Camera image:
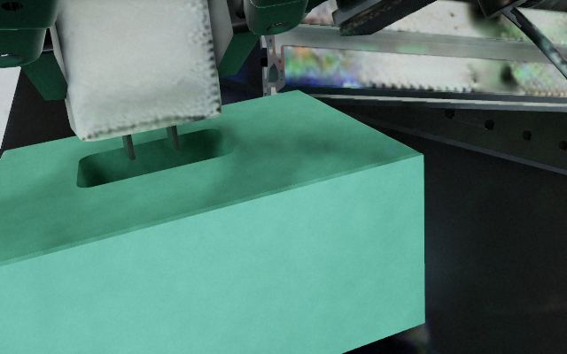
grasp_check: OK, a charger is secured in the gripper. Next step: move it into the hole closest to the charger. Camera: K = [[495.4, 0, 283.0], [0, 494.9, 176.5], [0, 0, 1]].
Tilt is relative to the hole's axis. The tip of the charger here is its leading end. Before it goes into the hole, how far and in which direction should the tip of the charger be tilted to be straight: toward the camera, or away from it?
2.8° away from the camera

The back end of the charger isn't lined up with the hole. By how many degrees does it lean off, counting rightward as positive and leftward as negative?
+3.7°

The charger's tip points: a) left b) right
a
